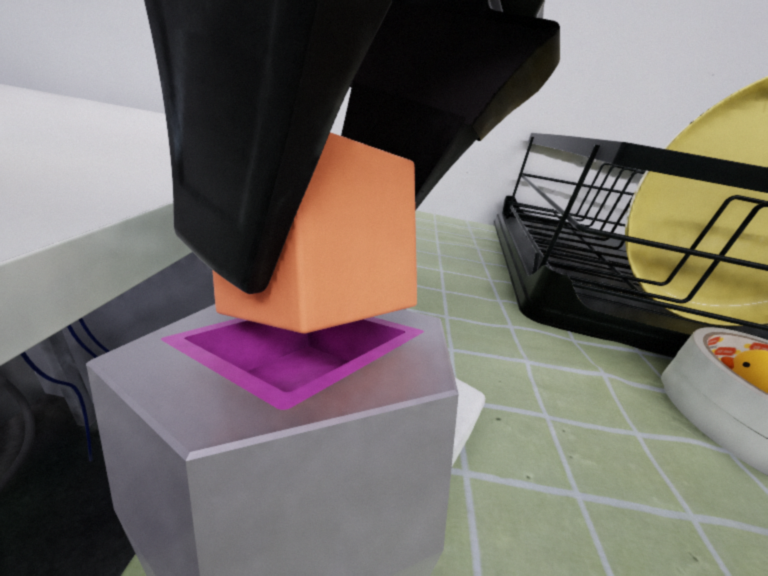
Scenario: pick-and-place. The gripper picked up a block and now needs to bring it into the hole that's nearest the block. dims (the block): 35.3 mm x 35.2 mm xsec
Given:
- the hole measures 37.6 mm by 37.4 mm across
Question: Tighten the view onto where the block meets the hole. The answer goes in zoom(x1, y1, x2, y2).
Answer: zoom(110, 156, 530, 576)
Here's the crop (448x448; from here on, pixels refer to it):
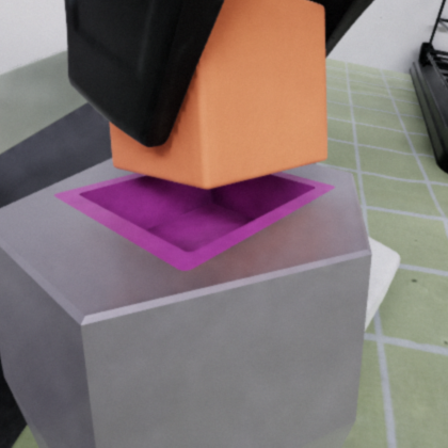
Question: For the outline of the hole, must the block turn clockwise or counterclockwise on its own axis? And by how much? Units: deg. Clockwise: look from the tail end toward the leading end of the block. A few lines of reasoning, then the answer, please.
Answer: Across its leading end, its midline runs from (150, 178) to (275, 154)
Matched to the hole, that would run from (154, 179) to (271, 154)
So it's rolled about 4° clockwise
Answer: Counterclockwise, 4°
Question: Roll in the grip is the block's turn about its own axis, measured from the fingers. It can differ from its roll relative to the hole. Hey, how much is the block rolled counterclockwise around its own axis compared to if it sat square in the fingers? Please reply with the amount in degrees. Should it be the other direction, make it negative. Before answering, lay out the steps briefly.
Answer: Across its leading end, its midline runs from (150, 178) to (275, 154)
Square in the fingers, that would run from (160, 180) to (266, 154)
So it's rolled about 10° clockwise
Answer: -10
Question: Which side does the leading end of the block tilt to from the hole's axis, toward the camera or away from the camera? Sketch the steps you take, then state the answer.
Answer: If it were straight, the block would be seen about 73° from end-on
It's seen about 80° from end-on
Its tail end leans 80 - 73 = 7° away from the camera, so its leading end points toward the camera
Answer: Toward
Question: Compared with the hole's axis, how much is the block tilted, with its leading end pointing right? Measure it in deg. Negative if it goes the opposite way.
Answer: 2
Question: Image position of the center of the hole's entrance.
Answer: (204, 190)
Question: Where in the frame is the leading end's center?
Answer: (223, 164)
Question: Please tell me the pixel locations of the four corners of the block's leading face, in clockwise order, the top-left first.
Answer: (111, 169), (232, 150), (329, 160), (206, 192)
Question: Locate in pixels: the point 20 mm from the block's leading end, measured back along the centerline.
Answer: (219, 77)
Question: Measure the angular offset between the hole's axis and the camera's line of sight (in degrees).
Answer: 69°
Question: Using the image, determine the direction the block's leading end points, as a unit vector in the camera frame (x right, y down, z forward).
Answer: [0.02, 0.99, 0.11]
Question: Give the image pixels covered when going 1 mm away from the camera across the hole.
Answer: 1.6
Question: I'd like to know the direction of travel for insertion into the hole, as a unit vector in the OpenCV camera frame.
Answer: [-0.04, 0.97, 0.23]
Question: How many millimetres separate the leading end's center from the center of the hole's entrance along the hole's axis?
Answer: 5.5 mm
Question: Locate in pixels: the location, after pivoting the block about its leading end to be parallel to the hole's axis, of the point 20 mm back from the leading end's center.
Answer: (222, 77)
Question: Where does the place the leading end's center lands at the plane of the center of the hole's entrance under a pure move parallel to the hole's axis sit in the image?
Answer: (223, 187)
